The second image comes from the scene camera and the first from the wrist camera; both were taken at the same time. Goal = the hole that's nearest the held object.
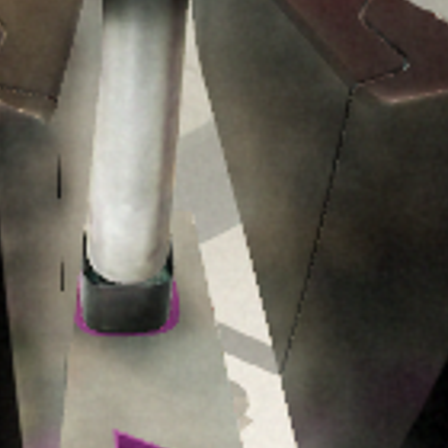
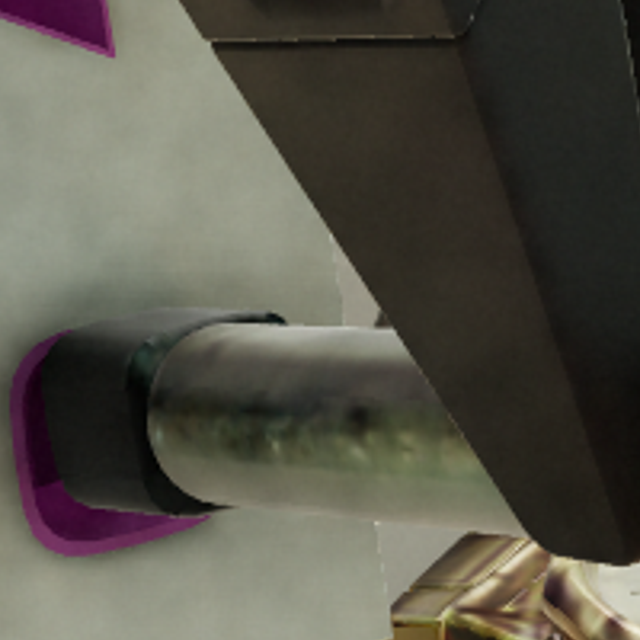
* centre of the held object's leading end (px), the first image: (125, 304)
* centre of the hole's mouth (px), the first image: (125, 298)
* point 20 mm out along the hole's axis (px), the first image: (129, 214)
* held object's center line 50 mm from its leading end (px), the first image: (134, 83)
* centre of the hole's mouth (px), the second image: (124, 431)
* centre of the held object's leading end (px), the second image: (129, 406)
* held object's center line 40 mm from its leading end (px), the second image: (417, 427)
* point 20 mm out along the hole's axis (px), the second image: (262, 474)
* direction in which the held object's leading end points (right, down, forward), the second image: [-0.47, 0.01, 0.88]
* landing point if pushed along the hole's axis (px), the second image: (123, 405)
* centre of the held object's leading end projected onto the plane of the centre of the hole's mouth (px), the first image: (124, 307)
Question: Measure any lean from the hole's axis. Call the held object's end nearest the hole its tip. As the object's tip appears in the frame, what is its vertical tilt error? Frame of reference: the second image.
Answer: Tip tilted down
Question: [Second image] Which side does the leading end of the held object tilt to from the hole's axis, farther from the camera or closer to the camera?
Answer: farther
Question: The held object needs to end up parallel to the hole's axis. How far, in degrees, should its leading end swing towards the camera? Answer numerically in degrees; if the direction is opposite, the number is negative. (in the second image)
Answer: 2
